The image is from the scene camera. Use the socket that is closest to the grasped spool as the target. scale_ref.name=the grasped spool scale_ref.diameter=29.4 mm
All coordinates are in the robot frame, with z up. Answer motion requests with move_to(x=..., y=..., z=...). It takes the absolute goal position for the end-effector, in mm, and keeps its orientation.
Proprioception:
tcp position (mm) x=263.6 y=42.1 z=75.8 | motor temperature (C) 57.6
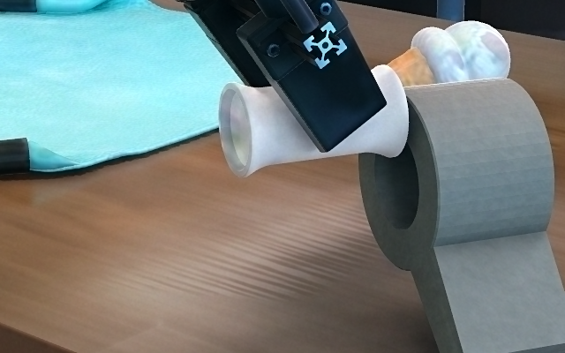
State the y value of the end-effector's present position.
42.1 mm
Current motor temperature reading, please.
57.6 C
